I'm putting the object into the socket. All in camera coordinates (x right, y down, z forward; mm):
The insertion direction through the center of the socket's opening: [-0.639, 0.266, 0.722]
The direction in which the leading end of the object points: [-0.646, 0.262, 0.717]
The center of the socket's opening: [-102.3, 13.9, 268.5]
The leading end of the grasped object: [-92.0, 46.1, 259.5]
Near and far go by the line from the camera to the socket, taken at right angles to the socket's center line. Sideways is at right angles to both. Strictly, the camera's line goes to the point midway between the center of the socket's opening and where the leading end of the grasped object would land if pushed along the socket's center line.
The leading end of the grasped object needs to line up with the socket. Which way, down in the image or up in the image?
Up
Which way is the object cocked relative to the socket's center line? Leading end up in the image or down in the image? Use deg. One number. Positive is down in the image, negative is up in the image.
0
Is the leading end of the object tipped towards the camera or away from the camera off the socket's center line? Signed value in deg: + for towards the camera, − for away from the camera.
0
